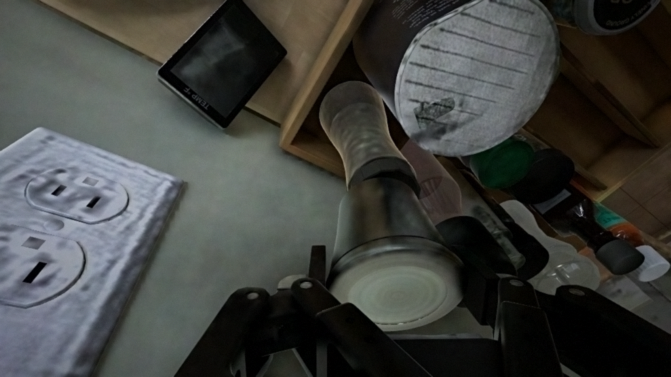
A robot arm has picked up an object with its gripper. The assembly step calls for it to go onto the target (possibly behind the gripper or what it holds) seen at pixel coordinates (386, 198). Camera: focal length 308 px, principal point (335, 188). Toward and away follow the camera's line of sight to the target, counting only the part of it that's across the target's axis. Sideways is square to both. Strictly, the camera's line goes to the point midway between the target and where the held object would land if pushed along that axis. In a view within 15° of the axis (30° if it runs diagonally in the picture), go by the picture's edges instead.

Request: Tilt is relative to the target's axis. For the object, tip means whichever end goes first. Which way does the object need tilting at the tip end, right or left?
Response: Left

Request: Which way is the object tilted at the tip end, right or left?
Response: Right

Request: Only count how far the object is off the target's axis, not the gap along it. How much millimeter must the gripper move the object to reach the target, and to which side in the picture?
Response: 7.5 mm to the right

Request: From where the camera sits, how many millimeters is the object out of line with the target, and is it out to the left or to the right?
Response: 7.5 mm, to the left

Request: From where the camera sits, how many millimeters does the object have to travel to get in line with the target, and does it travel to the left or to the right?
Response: 7.5 mm, to the right
